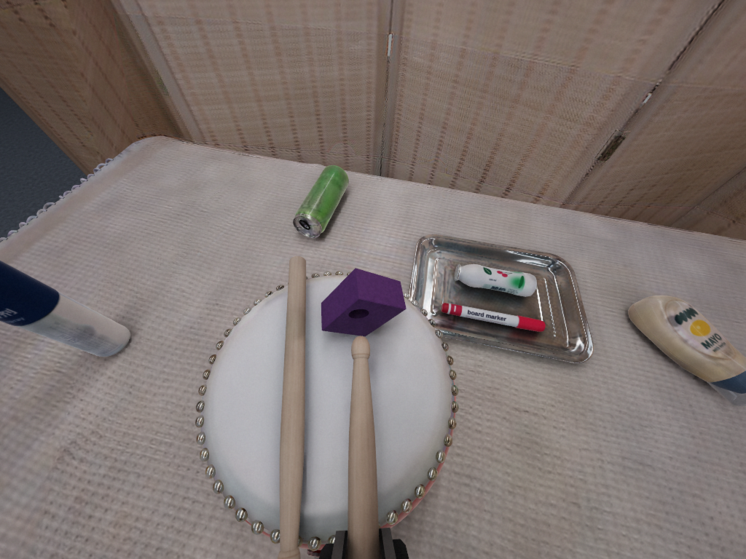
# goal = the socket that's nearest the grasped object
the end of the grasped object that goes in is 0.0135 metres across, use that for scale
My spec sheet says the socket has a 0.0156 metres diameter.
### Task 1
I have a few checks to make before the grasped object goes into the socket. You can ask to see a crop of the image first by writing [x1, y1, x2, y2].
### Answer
[280, 280, 420, 420]
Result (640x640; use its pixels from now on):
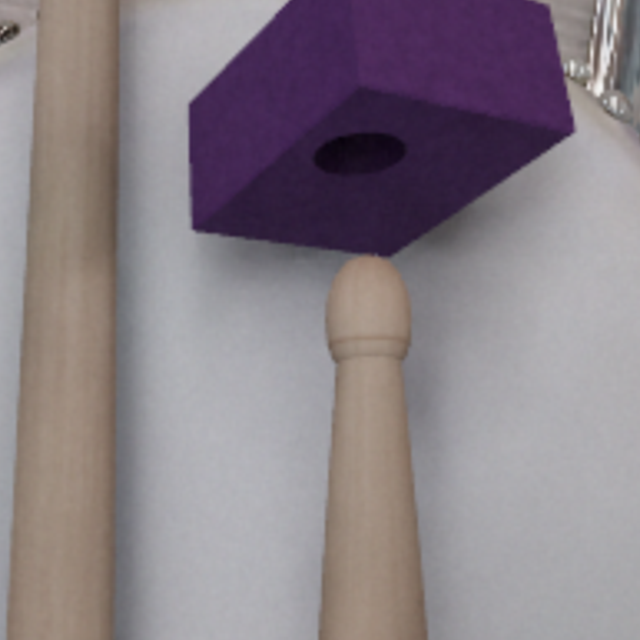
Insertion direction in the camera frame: [-0.13, -0.83, 0.54]
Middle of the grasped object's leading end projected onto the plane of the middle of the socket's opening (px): (357, 161)
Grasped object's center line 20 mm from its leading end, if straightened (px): (380, 381)
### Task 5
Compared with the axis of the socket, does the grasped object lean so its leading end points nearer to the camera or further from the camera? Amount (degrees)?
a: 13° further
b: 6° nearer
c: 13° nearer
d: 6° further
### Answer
b
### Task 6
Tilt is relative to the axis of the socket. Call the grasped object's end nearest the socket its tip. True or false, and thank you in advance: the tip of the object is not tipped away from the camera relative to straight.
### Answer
True
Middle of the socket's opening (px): (360, 154)
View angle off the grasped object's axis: 75°
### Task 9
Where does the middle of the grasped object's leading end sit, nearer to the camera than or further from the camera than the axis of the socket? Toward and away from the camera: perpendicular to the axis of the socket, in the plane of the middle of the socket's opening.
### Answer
Further
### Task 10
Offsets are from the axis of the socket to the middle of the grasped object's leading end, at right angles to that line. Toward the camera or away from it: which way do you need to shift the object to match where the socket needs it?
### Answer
Toward
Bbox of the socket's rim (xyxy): [313, 132, 406, 175]
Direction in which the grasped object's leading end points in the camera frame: [-0.04, -0.89, 0.45]
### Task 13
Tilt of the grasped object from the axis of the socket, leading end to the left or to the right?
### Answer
Right
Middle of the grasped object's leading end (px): (367, 256)
